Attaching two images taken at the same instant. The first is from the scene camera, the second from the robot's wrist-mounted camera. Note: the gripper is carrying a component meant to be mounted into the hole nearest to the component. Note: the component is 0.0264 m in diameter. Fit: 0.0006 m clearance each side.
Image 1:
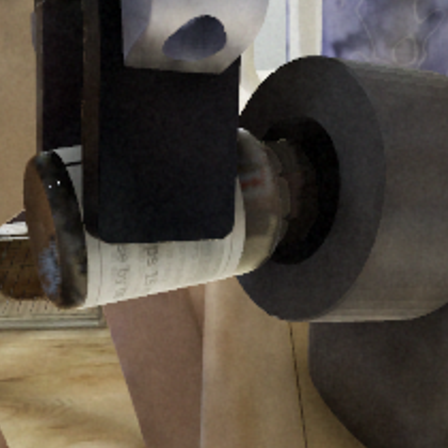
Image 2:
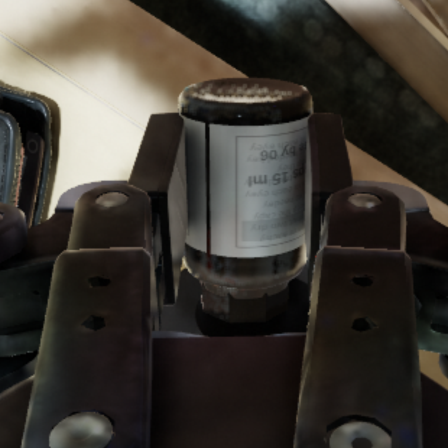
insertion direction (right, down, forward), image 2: [0.06, 0.83, 0.56]
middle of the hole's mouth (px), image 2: [259, 310]
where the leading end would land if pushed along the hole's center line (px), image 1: [299, 190]
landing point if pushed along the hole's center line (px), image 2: [244, 311]
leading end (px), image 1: [288, 190]
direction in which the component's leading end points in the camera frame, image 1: [0.95, -0.18, 0.26]
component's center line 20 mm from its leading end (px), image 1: [186, 208]
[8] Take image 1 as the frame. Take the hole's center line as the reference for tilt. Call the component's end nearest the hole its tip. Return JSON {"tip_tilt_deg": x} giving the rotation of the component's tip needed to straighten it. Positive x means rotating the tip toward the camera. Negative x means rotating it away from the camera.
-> {"tip_tilt_deg": -4}
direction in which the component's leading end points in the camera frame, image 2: [0.00, 0.93, 0.38]
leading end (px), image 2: [244, 302]
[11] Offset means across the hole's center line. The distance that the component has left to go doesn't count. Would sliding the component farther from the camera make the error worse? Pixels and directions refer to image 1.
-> No
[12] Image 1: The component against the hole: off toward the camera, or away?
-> toward the camera
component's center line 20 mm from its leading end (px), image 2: [244, 215]
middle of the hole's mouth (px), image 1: [288, 190]
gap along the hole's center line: 2.4 mm
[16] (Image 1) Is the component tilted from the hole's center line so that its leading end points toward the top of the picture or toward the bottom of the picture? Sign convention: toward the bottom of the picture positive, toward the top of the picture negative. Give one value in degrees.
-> -12
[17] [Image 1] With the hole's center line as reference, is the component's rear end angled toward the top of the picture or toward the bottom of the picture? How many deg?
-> down, 12°
